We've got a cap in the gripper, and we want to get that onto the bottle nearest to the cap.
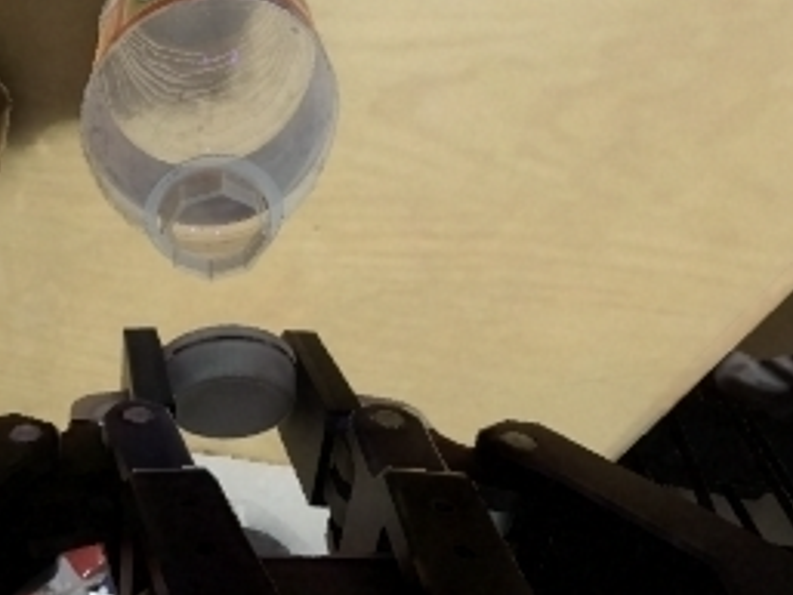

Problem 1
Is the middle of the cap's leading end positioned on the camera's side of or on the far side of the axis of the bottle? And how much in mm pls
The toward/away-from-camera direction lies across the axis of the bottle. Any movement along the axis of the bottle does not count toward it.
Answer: far side, 15.7 mm
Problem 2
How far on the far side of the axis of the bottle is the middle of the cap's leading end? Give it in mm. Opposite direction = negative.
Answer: 15.7
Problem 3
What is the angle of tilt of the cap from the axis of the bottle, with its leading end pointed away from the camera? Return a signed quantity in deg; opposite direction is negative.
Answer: -9.2
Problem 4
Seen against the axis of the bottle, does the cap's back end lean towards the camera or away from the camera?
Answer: away
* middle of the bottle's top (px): (216, 237)
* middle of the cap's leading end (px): (222, 365)
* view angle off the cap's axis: 52.4°
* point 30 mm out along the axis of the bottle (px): (222, 326)
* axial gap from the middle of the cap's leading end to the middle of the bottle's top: 24.3 mm
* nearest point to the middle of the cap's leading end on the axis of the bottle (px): (221, 307)
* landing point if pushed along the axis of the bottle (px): (217, 294)
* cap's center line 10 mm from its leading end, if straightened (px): (224, 398)
